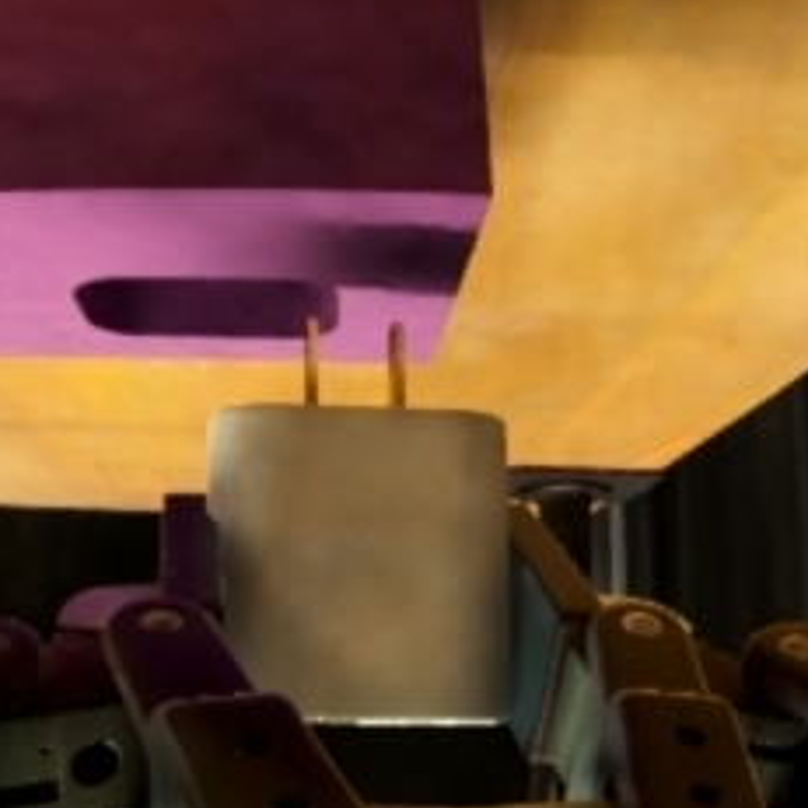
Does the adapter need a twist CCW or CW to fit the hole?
It needs a 4.7° twist CCW.
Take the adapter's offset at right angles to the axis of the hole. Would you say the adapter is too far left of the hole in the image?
No
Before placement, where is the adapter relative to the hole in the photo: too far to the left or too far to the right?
It's too far to the right.
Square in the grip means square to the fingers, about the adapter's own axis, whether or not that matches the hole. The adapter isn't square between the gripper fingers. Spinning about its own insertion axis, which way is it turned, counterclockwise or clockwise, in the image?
counterclockwise
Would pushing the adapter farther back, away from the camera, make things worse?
No
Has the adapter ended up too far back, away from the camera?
No
